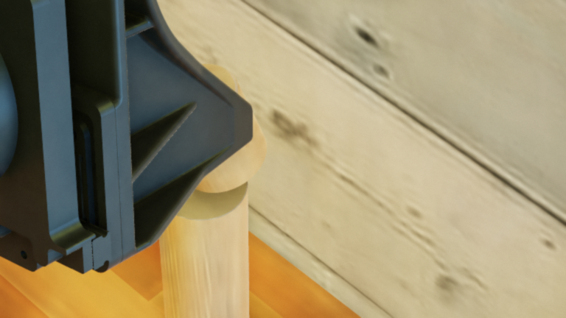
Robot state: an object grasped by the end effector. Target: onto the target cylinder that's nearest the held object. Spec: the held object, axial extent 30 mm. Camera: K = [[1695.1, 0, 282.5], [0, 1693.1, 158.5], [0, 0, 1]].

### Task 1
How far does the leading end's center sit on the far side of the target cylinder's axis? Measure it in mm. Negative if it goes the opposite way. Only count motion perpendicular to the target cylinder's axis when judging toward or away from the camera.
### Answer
+3.5
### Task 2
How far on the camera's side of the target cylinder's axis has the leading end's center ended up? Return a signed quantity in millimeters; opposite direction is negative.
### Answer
-3.5
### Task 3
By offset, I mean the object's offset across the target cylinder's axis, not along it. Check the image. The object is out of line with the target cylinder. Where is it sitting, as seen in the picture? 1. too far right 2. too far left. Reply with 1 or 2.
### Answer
1
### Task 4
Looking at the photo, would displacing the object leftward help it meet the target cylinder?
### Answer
Yes
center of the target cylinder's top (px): (201, 184)
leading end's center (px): (223, 156)
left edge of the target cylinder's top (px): (154, 185)
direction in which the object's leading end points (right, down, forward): [0.29, 0.59, 0.75]
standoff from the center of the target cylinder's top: 9.4 mm
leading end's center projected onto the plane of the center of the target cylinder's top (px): (224, 175)
